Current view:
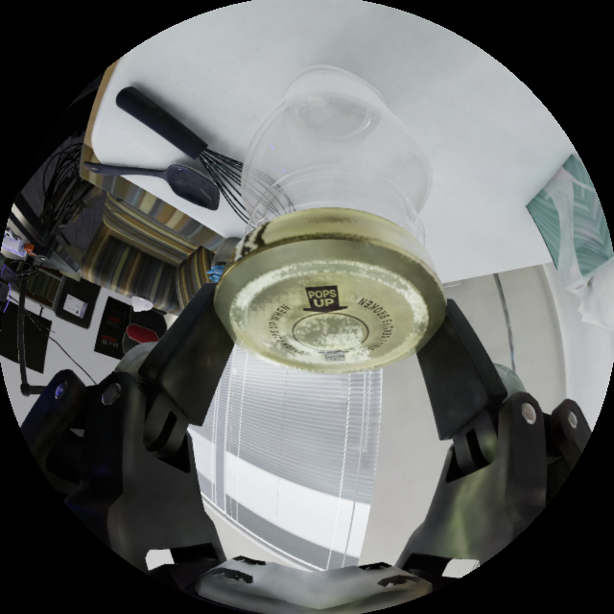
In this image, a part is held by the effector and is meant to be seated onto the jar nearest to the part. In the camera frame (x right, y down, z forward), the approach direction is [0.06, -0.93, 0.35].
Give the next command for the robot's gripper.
Swing the part's back end 16° further from the camera, pivoting on its leading end. Shift the part 1 mm to the right. Then guide it straight on.
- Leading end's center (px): (329, 305)
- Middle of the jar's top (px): (334, 268)
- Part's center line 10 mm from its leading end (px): (329, 334)
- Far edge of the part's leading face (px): (329, 351)
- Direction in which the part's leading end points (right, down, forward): [0.08, -0.80, 0.60]
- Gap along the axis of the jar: 13 mm
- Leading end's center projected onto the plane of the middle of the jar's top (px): (330, 268)
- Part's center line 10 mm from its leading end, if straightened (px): (328, 337)
